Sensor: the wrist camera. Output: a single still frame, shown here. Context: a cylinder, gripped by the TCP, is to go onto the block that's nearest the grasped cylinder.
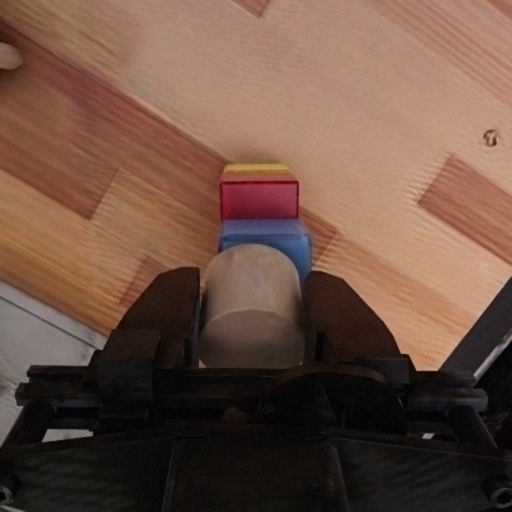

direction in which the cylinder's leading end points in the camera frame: [-0.01, -0.59, 0.81]
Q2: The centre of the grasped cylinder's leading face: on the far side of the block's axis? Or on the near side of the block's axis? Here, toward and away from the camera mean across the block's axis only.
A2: near side
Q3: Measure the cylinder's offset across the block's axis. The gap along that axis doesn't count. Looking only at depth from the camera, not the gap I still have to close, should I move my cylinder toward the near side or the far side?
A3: Toward the far side.
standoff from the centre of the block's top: 6.1 mm
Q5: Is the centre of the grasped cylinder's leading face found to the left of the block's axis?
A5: yes
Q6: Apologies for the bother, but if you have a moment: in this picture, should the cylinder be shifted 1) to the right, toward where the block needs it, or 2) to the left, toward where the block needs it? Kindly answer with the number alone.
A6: 1
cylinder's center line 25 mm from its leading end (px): (251, 339)
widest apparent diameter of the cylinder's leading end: 94 px
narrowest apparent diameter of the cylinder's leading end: 73 px
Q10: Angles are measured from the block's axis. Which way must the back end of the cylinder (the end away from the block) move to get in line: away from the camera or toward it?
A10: Toward it
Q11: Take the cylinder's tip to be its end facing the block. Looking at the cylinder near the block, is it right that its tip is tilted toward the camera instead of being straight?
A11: Yes
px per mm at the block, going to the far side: 3.0
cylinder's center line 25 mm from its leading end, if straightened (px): (253, 310)
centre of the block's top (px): (265, 280)
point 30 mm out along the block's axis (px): (270, 313)
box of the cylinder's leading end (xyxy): [204, 242, 298, 315]
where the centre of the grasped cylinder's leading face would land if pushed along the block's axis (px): (251, 275)
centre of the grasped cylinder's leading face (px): (251, 281)
